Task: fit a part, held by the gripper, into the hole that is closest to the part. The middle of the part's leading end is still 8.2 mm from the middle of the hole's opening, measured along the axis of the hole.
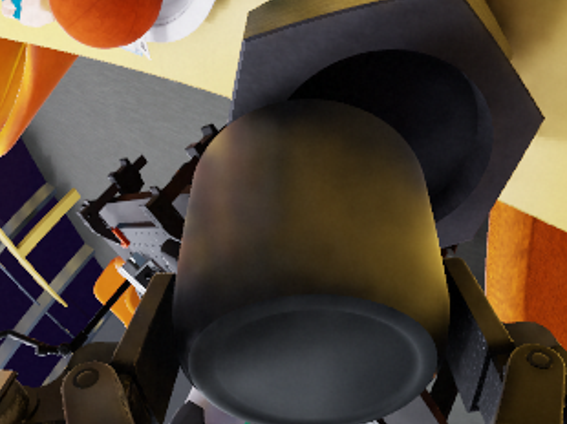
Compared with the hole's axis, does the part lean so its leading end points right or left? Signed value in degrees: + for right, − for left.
+2

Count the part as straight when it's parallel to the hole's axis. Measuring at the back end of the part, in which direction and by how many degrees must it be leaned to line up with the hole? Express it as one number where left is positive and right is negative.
-2°

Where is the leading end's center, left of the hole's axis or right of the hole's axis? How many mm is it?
29.9 mm left

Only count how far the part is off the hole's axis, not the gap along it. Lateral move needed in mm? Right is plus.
29.9 mm

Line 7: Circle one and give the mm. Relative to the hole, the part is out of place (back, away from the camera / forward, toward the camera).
Back, away from the camera, 5.7 mm

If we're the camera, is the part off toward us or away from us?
away from us

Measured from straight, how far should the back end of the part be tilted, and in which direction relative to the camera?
7°, away from the camera

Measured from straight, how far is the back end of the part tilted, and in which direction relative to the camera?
7°, toward the camera
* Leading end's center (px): [309, 208]
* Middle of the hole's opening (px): [385, 159]
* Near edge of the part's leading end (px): [272, 99]
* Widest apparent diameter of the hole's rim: 231 px
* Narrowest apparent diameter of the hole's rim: 187 px
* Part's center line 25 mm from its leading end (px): [311, 255]
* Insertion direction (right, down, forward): [-0.14, -0.69, 0.71]
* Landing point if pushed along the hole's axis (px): [307, 193]
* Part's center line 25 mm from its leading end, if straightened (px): [317, 261]
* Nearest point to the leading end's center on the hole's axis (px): [391, 172]
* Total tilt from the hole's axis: 7°
